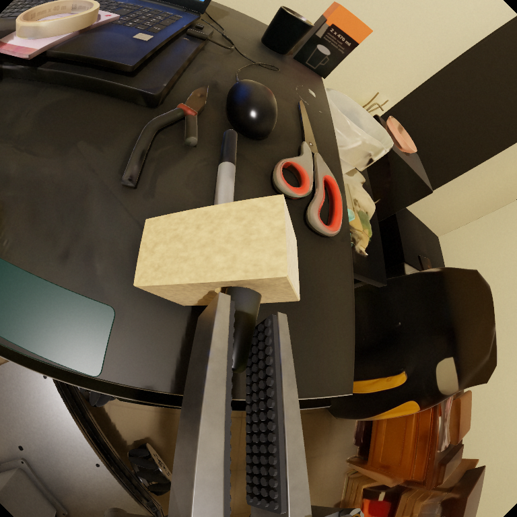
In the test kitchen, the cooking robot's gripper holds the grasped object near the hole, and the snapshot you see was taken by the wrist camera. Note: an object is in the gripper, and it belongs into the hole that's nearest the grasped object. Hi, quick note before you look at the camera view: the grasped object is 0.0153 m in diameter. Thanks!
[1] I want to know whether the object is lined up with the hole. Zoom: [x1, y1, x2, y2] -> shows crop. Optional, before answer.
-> [180, 260, 290, 370]
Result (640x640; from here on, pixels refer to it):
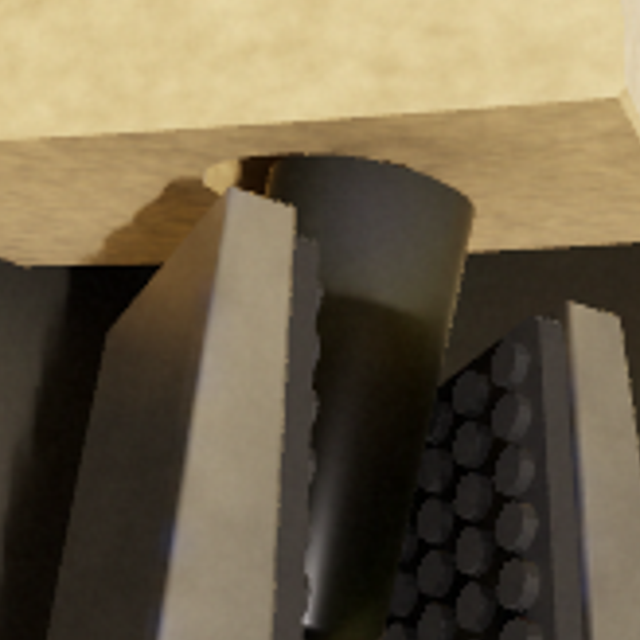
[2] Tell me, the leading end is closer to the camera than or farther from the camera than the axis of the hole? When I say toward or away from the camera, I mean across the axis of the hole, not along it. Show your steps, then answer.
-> Leading end at (372, 193), hole at (317, 183)
Gap along the axis ≈ 2.1 mm
Pushed straight in, it lands at (373, 165)
Its miss has a component of 20.3 px closer to the camera
Scale that way ≈ 3.24 px/mm
Offset = 20.3 / 3.24 = 6.3 mm
Answer: Closer
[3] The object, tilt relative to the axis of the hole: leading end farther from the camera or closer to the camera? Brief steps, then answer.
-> If it were straight, the object would be seen about 76° from end-on
It's seen about 73° from end-on
Its rear end leans 76 - 73 = 3° closer to the camera, so its leading end points farther from the camera
Answer: Farther
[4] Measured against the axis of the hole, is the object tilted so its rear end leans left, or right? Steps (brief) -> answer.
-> Leading end at (372, 193)
20 mm back along its center line: (316, 458)
If it were straight, that would be at (368, 465)
The difference has a component of 52.6 px left
At about 14.28 px/mm, that's 52.6 / 14.28 = 3.7 mm
Its rear end leans asin(3.7 / 20) = 11° that way, so its leading end points right
Answer: Left
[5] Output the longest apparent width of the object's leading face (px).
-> 209 px
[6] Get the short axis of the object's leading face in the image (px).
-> 62 px
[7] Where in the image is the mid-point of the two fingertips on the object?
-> (356, 368)
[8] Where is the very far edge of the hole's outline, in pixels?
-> (318, 209)
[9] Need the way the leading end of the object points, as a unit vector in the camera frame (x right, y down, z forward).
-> [0.18, -0.88, 0.43]
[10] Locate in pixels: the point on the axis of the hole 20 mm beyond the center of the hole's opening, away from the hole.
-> (311, 440)
